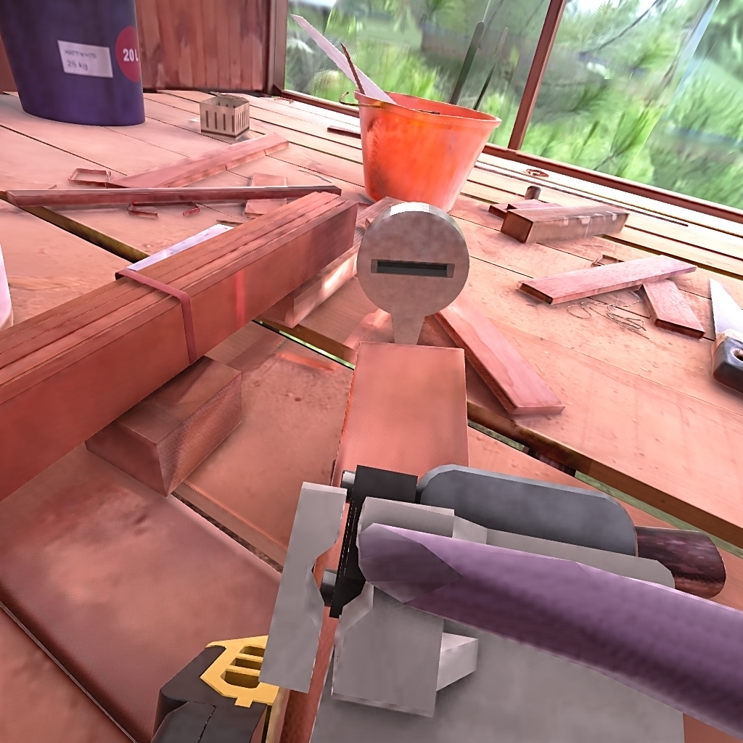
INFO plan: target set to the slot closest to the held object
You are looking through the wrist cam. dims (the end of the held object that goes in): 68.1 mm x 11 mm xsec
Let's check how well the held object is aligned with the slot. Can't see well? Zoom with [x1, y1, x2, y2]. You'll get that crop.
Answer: [250, 180, 600, 530]
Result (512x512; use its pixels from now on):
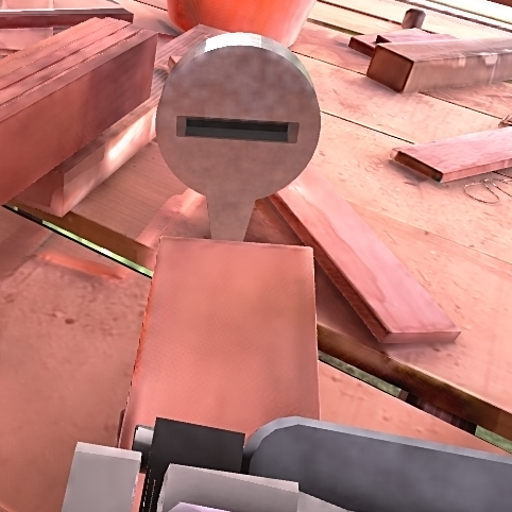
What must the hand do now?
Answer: Tilt the held object's rear end 5° to the near side, pivoting on its leading end. Shift the held object 10.0 mm to the far side. Then push it straight in.
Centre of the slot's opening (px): (237, 129)
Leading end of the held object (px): (235, 249)
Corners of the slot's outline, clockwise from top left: (184, 117), (291, 123), (288, 141), (184, 135)
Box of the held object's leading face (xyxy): [160, 234, 313, 265]
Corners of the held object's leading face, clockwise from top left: (160, 234), (313, 246), (309, 265), (160, 253)
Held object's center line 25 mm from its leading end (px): (233, 286)
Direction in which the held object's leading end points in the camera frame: [0.10, -0.65, 0.75]
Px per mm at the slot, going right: 1.5
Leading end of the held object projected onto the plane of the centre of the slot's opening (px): (237, 115)
